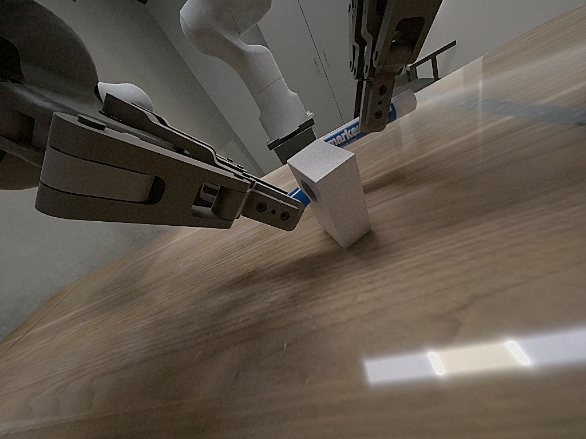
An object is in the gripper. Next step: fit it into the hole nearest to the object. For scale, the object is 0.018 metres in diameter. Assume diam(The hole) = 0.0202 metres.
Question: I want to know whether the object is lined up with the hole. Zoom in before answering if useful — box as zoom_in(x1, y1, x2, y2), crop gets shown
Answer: zoom_in(250, 140, 350, 240)
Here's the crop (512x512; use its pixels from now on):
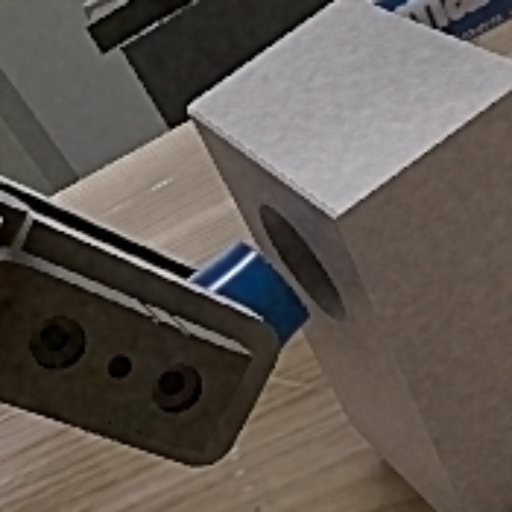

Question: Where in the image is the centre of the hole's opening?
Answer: (301, 264)

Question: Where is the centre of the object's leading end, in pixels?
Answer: (275, 278)

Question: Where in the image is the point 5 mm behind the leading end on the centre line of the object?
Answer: (250, 302)

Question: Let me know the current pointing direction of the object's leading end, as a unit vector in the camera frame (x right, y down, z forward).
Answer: [0.73, -0.68, -0.01]

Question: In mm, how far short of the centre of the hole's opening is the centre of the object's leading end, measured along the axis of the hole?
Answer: 3.2 mm

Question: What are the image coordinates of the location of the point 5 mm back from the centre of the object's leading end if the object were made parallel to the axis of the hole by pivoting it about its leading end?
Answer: (247, 298)

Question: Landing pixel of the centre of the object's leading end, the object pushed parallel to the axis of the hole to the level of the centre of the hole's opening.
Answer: (293, 265)

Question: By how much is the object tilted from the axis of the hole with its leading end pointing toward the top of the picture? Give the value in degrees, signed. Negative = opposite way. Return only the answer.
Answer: 7

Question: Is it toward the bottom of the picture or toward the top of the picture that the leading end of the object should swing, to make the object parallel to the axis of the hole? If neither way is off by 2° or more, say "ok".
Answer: Down

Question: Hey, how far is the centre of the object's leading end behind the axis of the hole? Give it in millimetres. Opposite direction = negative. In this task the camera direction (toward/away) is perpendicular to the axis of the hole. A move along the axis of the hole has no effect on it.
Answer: 5.4

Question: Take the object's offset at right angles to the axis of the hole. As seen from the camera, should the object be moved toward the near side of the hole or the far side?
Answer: near

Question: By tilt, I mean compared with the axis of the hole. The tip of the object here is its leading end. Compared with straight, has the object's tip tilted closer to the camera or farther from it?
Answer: Closer to the camera.

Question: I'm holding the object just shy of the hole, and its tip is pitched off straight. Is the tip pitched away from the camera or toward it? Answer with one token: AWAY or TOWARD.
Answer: TOWARD
